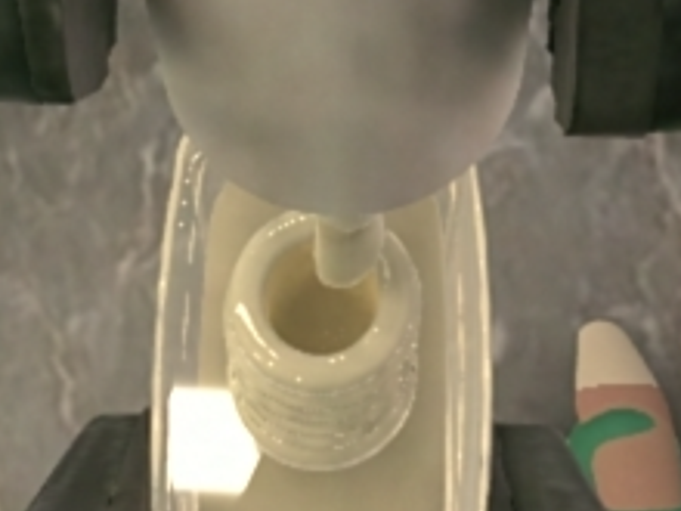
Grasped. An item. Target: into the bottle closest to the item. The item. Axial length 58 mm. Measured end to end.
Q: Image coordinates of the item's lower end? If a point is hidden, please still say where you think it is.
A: [350, 268]

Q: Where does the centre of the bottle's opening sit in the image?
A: [321, 295]

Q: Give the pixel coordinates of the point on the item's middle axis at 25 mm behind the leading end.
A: [343, 70]

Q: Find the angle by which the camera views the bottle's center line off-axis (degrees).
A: 18°

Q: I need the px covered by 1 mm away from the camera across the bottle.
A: 17.0

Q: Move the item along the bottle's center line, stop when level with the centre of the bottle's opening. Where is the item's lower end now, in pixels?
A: [350, 276]

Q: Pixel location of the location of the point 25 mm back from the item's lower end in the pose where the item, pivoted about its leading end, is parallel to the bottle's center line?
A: [348, 83]

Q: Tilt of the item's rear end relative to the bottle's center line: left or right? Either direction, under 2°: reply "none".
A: none

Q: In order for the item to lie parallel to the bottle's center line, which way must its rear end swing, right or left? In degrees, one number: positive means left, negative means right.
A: 0

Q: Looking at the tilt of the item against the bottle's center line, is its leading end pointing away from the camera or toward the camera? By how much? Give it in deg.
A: toward, 1°

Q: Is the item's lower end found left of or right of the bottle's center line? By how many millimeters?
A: right, 1.7 mm

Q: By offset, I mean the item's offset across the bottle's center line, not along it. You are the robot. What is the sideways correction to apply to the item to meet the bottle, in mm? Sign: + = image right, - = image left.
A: -1.7 mm

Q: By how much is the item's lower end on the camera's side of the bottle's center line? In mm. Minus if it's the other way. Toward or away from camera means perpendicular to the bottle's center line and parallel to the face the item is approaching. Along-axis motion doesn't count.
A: -1.0

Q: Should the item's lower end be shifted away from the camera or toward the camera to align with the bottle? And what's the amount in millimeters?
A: toward, 1.0 mm
